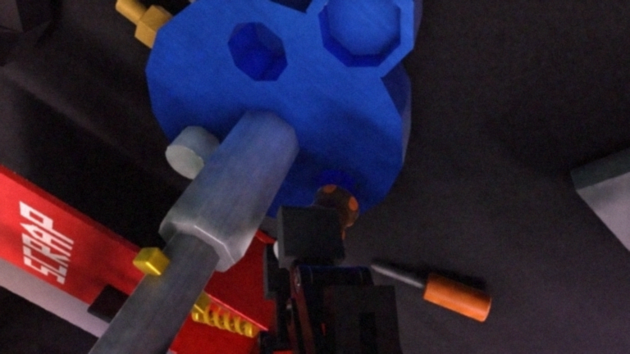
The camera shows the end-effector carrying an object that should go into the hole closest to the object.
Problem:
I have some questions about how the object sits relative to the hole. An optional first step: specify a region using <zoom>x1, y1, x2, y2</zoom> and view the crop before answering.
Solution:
<zoom>270, 150, 370, 250</zoom>
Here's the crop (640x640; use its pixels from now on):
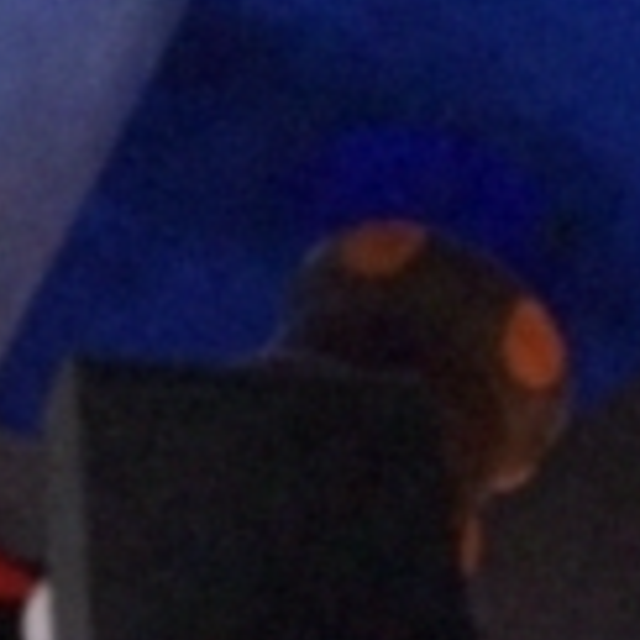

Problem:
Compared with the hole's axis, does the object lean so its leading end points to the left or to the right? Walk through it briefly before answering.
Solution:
Leading end at (442, 329)
10 mm back along its center line: (363, 438)
If it were straight, that would be at (397, 457)
The difference has a component of 38.2 px to the left
At about 17.71 px/mm, that's 38.2 / 17.71 = 2.2 mm
Its rear end leans asin(2.2 / 10) = 13° that way, so its leading end points to the right
Final answer: Right

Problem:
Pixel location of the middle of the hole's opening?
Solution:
(425, 241)

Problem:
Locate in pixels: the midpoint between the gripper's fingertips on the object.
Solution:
(163, 548)

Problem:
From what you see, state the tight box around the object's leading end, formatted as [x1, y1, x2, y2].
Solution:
[311, 207, 580, 446]

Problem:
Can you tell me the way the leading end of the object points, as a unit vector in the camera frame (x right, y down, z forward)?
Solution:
[0.49, -0.57, 0.65]

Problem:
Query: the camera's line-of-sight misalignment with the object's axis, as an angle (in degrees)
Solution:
50

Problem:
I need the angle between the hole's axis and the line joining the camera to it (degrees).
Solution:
48

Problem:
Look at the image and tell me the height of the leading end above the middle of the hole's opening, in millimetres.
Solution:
6.3

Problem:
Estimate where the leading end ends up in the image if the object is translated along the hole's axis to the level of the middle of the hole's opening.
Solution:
(469, 255)
